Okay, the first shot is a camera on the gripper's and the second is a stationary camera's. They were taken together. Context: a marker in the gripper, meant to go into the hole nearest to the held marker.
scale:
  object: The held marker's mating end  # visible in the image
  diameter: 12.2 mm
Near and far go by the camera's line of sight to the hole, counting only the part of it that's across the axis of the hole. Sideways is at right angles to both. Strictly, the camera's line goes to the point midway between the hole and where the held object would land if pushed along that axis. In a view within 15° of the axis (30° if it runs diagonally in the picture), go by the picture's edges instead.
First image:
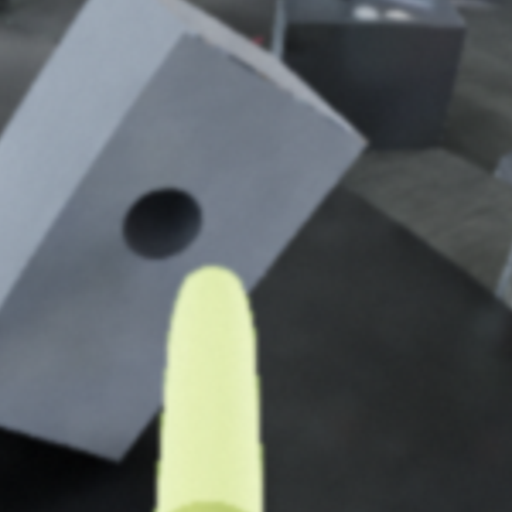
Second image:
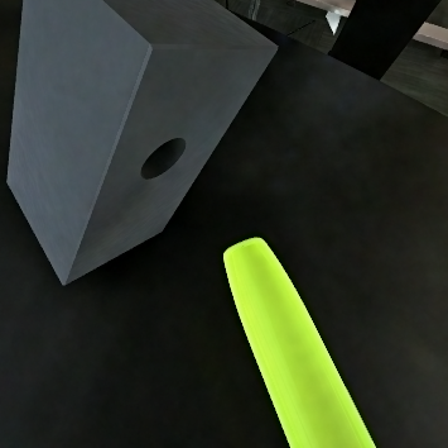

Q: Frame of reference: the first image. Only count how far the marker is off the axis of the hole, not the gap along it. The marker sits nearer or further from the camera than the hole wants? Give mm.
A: Nearer, 4.1 mm.

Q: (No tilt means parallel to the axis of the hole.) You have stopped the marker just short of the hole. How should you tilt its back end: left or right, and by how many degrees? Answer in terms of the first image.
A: Right, 17°

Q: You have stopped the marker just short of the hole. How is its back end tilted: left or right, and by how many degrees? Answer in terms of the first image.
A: Left, 17°

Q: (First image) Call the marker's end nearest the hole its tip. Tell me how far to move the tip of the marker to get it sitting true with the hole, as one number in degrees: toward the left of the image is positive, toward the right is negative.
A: 17°

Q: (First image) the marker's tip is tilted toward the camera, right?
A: no

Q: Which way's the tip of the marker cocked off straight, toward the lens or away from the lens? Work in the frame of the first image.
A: Away
